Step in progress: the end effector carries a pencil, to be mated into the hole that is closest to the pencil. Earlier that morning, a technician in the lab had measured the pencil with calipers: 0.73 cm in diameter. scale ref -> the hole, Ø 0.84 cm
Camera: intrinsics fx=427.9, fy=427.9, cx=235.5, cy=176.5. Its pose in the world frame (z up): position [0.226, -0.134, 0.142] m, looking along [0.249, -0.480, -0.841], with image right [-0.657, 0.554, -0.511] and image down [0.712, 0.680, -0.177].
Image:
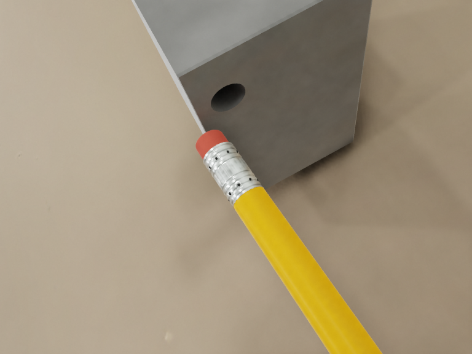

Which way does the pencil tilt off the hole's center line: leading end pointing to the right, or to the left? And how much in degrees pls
Left, 5 degrees
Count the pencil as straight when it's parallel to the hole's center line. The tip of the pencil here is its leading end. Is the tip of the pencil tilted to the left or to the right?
The tip is tilted to the left.
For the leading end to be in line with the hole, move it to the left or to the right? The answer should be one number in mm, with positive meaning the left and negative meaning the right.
-8.3
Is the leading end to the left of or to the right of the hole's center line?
Left
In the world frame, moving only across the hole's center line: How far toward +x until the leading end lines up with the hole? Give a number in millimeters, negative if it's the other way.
-7.9
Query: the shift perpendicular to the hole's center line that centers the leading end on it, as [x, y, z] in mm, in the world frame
[-7.9, 1.3, -2.4]
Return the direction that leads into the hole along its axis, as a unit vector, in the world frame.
[-0.16, -0.99, 0.00]
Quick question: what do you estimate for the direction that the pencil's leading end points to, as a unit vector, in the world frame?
[-0.08, -1.00, 0.03]
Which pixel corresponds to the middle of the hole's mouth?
(228, 98)
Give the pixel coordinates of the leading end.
(207, 139)
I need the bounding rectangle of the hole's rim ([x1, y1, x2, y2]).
[210, 83, 245, 111]
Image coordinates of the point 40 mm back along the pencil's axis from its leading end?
(318, 300)
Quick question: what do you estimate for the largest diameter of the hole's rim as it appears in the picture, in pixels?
39 px
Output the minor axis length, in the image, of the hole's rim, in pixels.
22 px
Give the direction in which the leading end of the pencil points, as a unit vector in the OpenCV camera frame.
[-0.51, -0.74, 0.43]
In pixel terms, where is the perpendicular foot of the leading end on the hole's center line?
(241, 118)
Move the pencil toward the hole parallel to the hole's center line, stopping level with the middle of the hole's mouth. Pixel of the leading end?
(196, 117)
